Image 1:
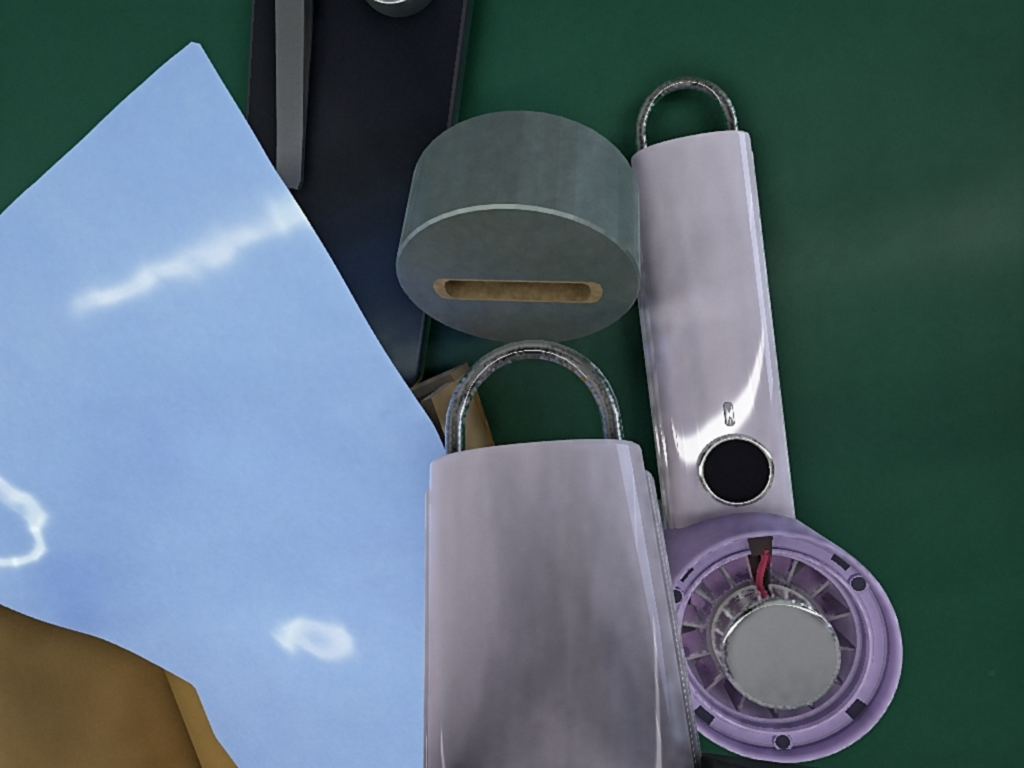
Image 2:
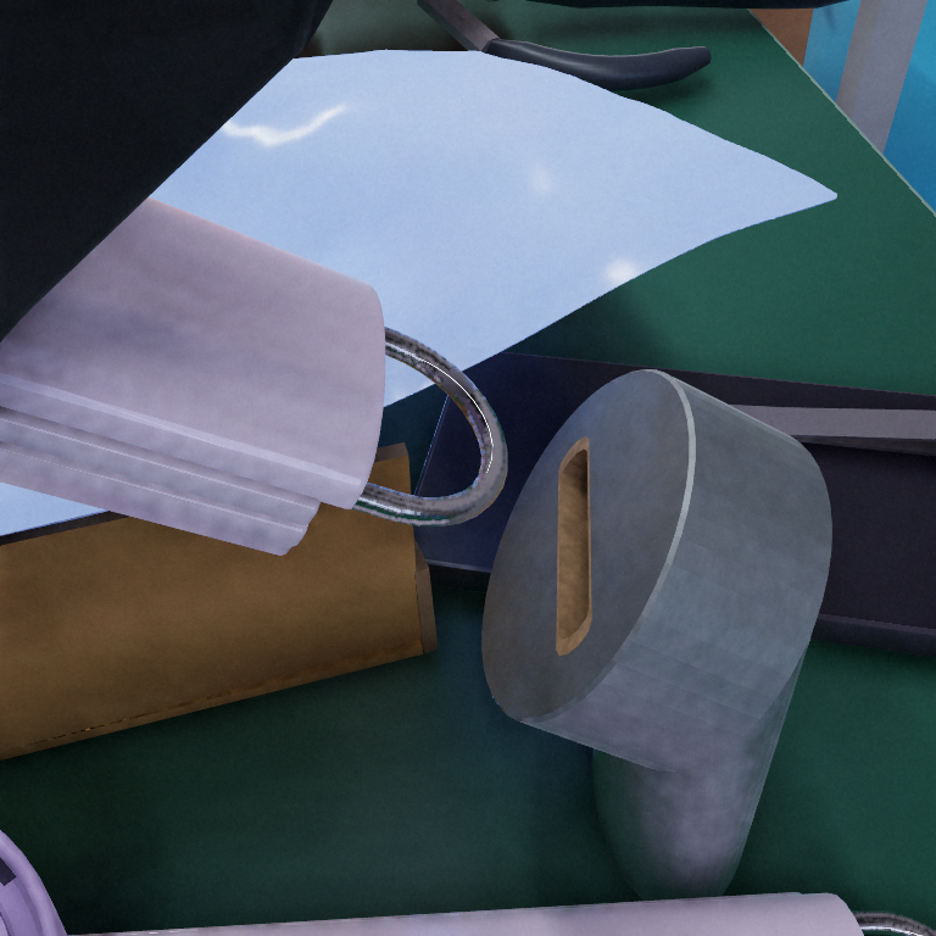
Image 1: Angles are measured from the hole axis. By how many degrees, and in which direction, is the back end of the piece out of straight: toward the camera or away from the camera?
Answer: 1.8°, toward the camera
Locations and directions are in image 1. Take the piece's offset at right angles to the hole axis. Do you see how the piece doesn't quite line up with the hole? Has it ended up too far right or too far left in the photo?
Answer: It's ended up too far right.
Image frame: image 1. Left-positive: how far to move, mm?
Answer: 2.6 mm
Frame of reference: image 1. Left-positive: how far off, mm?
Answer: -2.6 mm
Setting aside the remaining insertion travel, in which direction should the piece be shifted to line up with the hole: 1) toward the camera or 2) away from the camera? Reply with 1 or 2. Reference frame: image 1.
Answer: 2
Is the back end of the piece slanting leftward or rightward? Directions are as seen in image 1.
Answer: It slants rightward.
